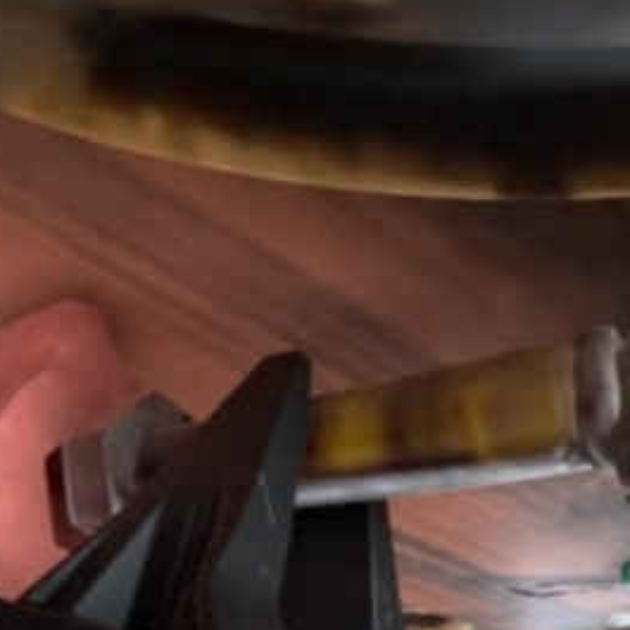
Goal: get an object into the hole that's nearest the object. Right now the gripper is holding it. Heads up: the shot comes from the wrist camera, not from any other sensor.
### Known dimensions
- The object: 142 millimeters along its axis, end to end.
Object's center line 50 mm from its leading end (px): [260, 459]
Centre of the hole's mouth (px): [104, 495]
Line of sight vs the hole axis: 42°

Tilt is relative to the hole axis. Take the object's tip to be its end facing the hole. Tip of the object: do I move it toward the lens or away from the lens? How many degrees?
Toward the lens, 4°
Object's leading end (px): [119, 478]

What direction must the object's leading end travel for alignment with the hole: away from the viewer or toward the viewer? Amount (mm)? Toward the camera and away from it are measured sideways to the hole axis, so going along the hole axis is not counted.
Toward, 2.7 mm

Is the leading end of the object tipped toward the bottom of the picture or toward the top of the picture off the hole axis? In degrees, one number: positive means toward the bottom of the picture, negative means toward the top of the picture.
-1

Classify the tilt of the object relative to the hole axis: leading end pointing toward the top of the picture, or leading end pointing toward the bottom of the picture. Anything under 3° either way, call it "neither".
neither
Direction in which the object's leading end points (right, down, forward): [-0.76, 0.22, 0.61]
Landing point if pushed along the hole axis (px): [109, 480]
